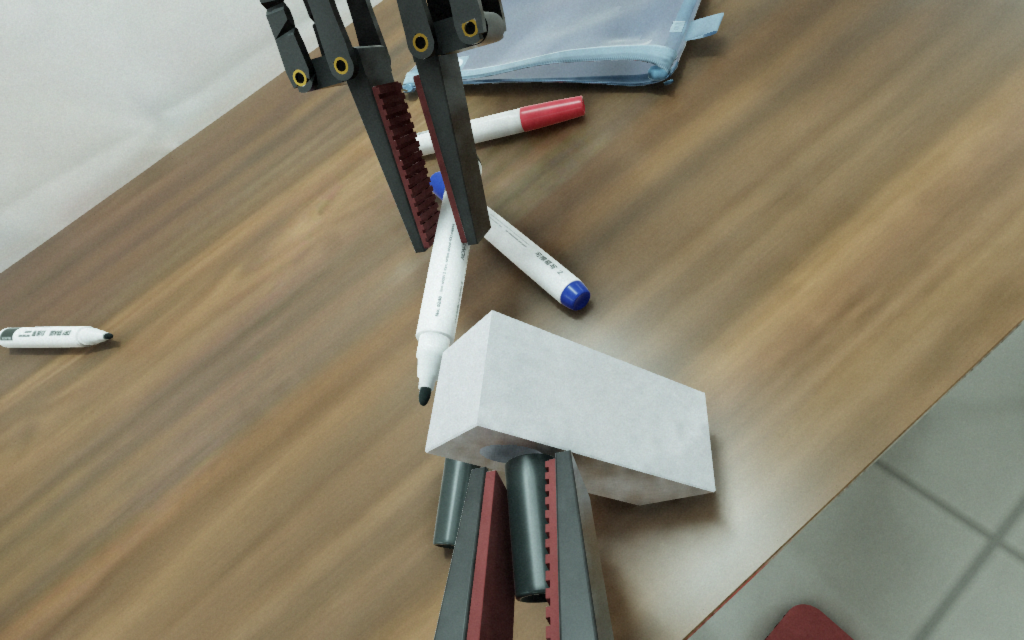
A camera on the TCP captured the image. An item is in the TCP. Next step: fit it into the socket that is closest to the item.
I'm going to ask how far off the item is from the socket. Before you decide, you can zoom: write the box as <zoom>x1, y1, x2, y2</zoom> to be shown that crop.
<zoom>440, 380, 700, 640</zoom>
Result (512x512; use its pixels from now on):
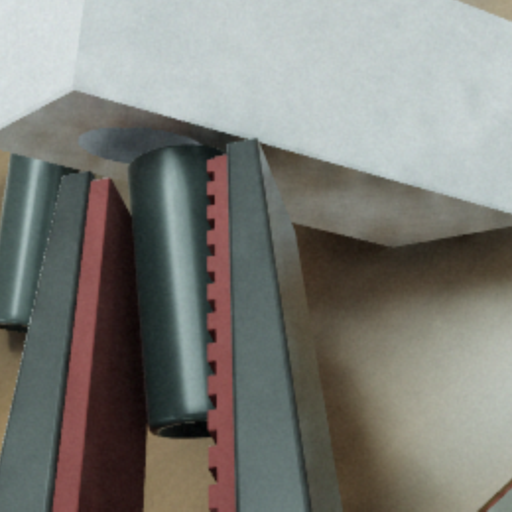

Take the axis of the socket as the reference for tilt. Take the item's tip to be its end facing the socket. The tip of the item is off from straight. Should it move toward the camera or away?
toward

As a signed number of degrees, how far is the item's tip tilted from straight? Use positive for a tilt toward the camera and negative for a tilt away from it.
-7°

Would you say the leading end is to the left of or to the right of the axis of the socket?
Right

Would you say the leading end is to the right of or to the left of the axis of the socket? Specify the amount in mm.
6 mm right

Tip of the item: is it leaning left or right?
Left.

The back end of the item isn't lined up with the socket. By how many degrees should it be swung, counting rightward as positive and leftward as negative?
-9°
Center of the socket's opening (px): (142, 147)
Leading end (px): (179, 165)
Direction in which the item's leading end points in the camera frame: [-0.06, -0.79, 0.61]
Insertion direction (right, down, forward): [0.09, -0.85, 0.51]
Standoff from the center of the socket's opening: 2 mm
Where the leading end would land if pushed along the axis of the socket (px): (180, 150)
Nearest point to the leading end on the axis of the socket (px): (140, 162)
